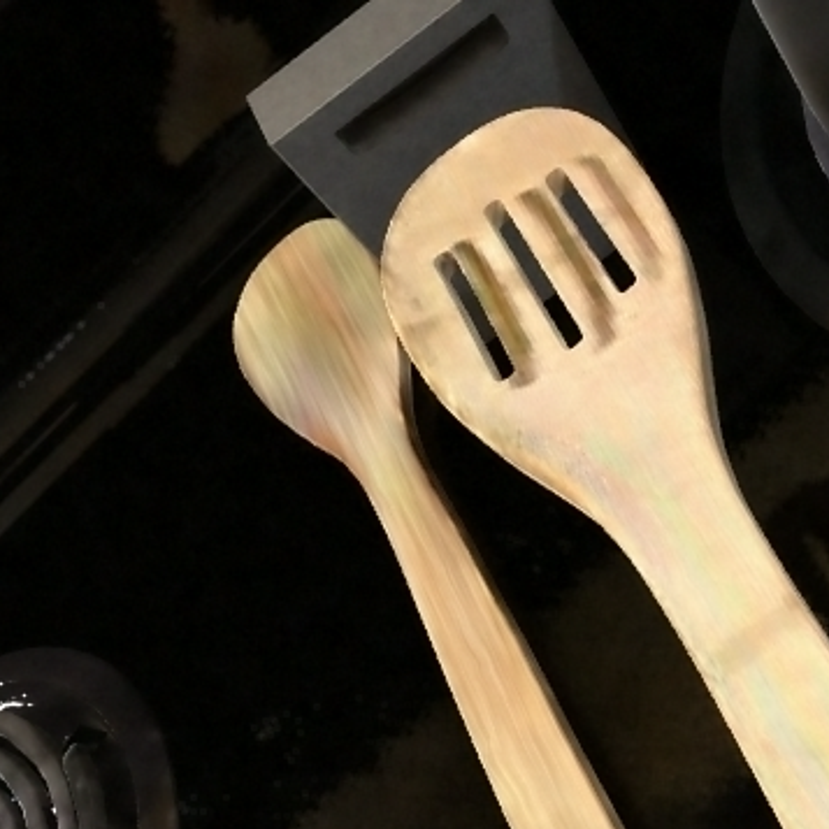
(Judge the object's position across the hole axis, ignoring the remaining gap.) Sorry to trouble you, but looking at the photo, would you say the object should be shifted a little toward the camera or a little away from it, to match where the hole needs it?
away
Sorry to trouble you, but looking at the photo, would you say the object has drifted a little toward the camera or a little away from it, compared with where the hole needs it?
toward
